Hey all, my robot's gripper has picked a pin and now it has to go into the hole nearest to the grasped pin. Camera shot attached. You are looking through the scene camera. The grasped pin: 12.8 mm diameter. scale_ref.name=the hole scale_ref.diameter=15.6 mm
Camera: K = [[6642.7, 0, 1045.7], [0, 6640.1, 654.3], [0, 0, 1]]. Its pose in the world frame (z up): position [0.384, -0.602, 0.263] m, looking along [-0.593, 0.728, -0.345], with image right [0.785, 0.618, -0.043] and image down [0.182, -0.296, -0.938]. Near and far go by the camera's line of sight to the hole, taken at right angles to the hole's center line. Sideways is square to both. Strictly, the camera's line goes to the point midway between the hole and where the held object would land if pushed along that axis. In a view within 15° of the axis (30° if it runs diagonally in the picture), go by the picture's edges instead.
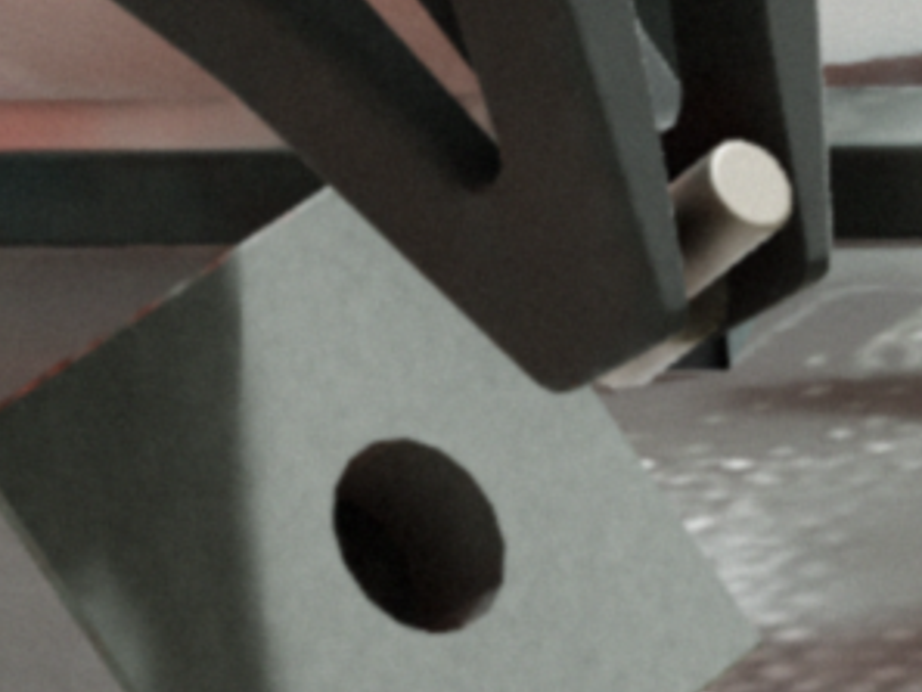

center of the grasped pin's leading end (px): (597, 307)
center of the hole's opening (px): (419, 535)
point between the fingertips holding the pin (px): (692, 336)
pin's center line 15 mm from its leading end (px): (714, 214)
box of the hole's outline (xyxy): [332, 437, 504, 634]
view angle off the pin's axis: 44°
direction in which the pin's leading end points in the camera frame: [-0.59, 0.40, 0.70]
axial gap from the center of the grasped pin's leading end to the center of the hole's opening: 35.0 mm
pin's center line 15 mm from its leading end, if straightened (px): (722, 229)
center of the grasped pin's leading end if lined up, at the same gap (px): (693, 370)
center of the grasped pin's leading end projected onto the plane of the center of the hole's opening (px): (325, 476)

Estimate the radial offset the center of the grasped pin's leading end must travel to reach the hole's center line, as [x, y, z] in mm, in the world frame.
[3.7, 5.7, -5.7]

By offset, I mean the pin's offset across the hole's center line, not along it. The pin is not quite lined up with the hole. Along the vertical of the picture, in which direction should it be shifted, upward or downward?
Downward

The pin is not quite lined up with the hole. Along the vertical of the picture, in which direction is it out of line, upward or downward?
Upward

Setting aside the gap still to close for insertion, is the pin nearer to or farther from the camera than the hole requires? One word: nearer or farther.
nearer

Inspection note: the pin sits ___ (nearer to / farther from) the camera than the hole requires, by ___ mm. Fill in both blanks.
Nearer to, 4.8 mm

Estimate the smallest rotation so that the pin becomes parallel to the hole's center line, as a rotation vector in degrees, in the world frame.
[0, 5, 0]

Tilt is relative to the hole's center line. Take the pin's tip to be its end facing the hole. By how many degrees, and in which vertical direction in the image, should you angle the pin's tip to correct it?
5° up
